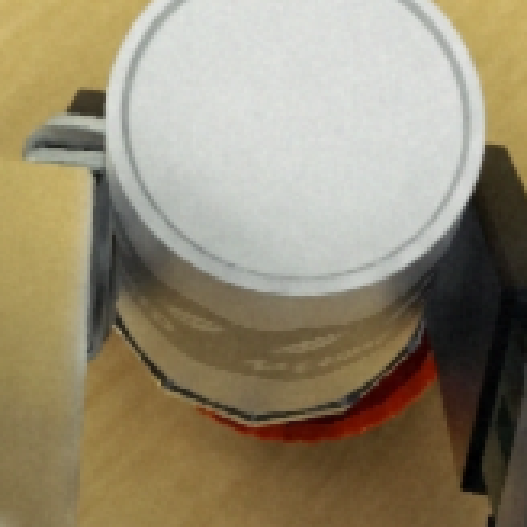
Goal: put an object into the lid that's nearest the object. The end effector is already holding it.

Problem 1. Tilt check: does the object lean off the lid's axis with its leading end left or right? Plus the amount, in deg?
2° left
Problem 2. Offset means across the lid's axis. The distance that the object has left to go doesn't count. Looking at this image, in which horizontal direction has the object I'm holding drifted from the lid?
To the left.
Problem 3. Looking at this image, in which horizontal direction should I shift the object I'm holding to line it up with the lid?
To the right.
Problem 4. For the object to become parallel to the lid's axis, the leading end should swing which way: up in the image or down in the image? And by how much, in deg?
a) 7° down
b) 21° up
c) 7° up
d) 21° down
c
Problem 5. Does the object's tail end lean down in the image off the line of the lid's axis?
No
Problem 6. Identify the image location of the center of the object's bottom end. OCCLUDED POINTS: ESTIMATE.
x=270, y=249
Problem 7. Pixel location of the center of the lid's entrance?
x=301, y=257
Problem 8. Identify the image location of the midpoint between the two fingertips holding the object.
x=281, y=191
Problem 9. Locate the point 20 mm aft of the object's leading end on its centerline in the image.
x=279, y=202
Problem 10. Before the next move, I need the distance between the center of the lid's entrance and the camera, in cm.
17.0 cm
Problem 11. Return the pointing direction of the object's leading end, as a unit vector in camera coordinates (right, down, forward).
[-0.09, 0.45, 0.89]
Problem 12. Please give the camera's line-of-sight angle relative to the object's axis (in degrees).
16
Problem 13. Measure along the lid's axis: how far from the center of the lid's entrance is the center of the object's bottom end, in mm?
Hard to tell when looking along the axis: about 11 to 29 mm. A side view would settle it.
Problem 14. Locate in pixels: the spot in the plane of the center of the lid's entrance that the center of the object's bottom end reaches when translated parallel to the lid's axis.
x=268, y=266
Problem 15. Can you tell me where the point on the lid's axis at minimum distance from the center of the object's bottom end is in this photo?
x=306, y=240
